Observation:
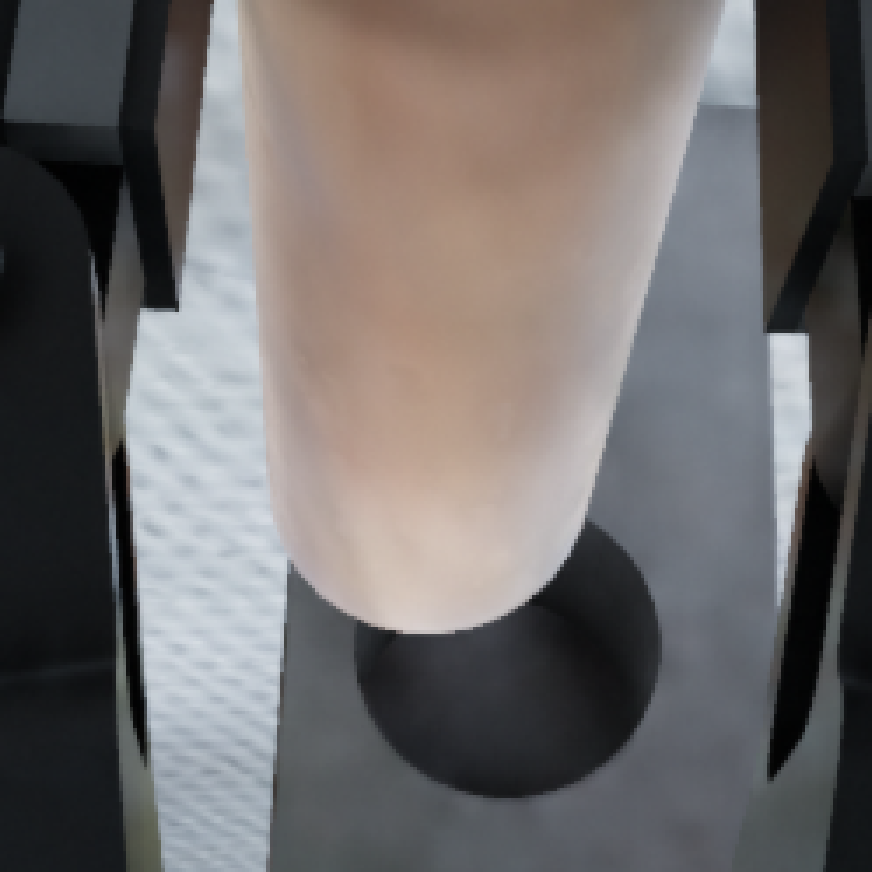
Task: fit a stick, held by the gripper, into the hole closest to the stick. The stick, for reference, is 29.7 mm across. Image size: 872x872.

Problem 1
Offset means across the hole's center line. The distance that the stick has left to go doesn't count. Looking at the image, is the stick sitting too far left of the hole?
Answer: Yes

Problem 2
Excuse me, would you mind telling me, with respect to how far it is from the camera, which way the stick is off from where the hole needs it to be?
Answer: Too far from the camera

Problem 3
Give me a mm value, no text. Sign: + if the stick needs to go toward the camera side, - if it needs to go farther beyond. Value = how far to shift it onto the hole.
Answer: 7.0

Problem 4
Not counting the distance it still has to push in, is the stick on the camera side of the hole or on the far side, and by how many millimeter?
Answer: On the far side, 7.0 mm.
